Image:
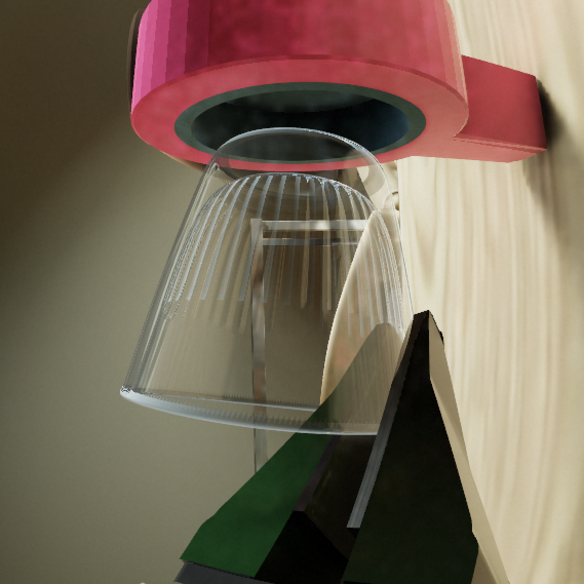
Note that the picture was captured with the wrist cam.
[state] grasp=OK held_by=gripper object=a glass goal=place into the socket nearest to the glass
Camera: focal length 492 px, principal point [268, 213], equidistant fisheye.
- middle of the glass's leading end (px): [298, 167]
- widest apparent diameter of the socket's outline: 219 px
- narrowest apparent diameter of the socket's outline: 70 px
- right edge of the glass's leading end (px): [382, 174]
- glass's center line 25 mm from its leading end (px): [291, 240]
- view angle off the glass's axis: 65°
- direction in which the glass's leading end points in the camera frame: [0.11, -0.94, 0.33]
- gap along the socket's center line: 7.7 mm
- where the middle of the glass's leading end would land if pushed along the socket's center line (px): [298, 145]
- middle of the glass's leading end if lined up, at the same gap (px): [301, 157]
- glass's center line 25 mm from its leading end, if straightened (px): [299, 244]
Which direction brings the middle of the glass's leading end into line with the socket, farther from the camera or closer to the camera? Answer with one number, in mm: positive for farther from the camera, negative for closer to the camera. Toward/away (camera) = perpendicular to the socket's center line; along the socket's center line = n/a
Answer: -13.1
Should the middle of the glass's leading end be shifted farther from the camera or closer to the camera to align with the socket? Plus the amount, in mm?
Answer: 13.1 mm closer
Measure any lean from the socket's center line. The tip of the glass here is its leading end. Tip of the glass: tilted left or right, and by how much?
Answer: Right by 6°
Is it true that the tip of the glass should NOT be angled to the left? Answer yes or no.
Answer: no
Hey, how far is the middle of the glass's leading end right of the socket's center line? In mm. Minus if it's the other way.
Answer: -0.9
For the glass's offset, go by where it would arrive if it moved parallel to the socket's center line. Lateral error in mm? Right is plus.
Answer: -0.9 mm
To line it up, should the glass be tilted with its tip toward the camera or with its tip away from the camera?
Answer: Tilt it 11° with its tip toward the camera.
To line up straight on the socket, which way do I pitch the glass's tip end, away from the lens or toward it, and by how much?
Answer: Toward the lens, 11°
